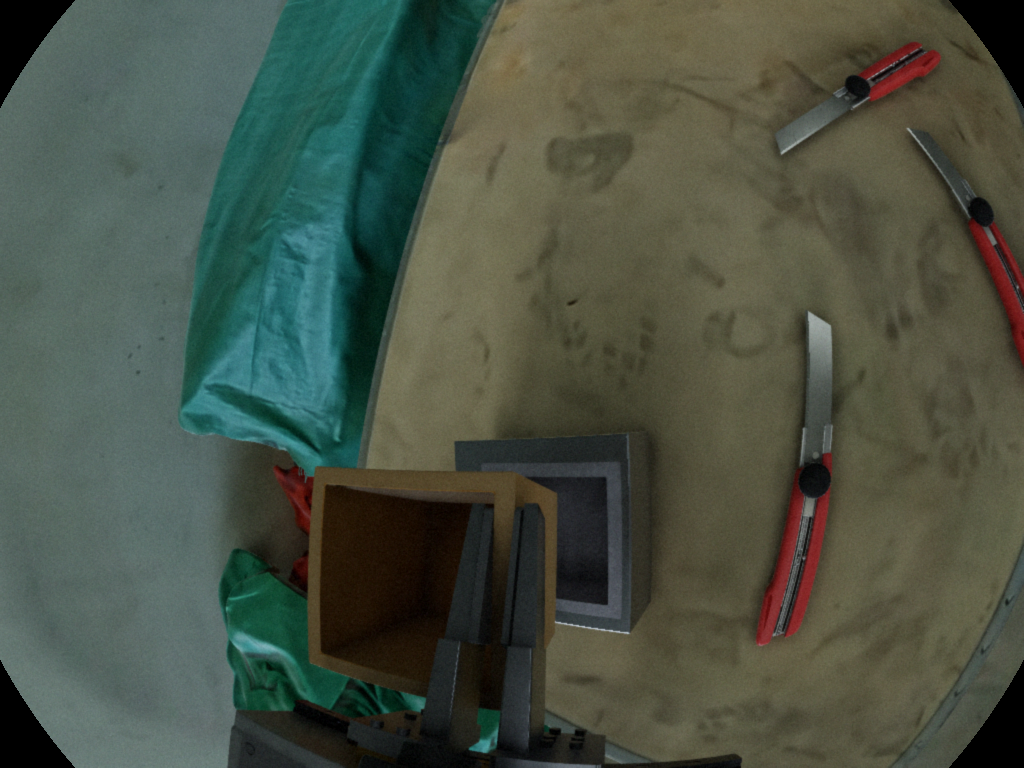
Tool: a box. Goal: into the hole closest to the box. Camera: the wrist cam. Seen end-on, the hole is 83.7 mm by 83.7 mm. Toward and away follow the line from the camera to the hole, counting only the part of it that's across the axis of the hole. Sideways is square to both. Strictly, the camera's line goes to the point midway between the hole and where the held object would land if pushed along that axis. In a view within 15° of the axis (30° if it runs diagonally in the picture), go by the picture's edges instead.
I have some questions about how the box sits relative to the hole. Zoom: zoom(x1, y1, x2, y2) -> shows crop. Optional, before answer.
zoom(170, 250, 680, 760)
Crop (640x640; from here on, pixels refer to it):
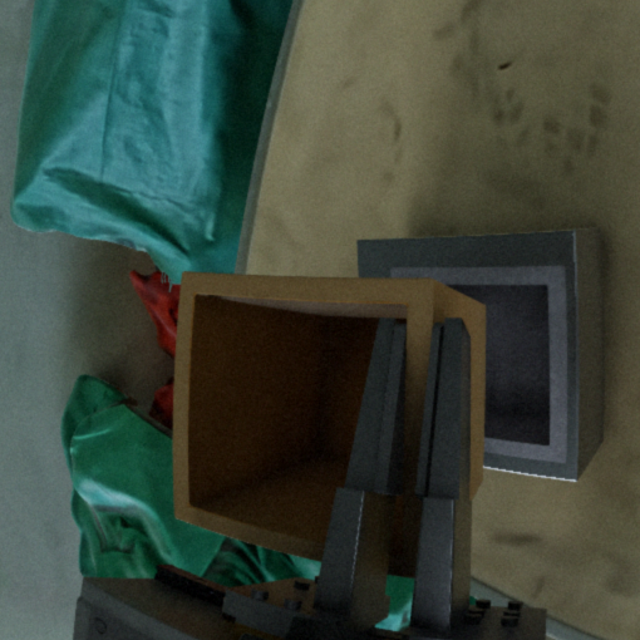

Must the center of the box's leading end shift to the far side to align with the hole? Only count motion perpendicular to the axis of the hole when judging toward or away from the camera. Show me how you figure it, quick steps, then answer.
Leading end at (396, 391), hole at (473, 363)
Gap along the axis ≈ 52.6 mm
Pushed straight in, it lands at (455, 364)
Its miss has a component of 16.3 px to the far side
Scale that way ≈ 1.6 px/mm
Offset = 16.3 / 1.6 = 10.2 mm
Answer: no

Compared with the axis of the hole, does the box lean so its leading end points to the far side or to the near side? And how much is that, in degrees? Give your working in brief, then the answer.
Leading end at (396, 391)
50 mm back along its center line: (353, 403)
If it were straight, that would be at (316, 424)
The difference has a component of 34.9 px to the near side
At about 1.79 px/mm, that's 34.9 / 1.79 = 19.5 mm
Its tail end leans asin(19.5 / 50) = 23° that way, so its leading end points to the far side
Answer: far side, 23°

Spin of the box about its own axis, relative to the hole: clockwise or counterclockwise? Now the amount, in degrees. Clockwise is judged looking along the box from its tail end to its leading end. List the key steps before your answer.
Across its leading end, its midline runs from (394, 474) to (398, 304)
Matched to the hole, that would run from (392, 474) to (400, 304)
So it's rolled about 1° counterclockwise
Answer: counterclockwise, 1°

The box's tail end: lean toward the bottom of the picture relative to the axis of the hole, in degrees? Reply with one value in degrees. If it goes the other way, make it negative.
-2

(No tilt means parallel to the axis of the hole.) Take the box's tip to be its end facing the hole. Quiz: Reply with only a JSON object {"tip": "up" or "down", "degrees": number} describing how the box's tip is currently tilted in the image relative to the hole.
{"tip": "down", "degrees": 2}

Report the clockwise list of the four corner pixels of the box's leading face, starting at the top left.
(319, 302), (486, 304), (483, 481), (314, 463)

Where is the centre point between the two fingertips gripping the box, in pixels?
(426, 331)

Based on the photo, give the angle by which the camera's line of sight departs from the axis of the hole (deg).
32°

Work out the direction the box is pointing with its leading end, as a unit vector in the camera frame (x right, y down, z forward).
[0.24, 0.33, 0.91]
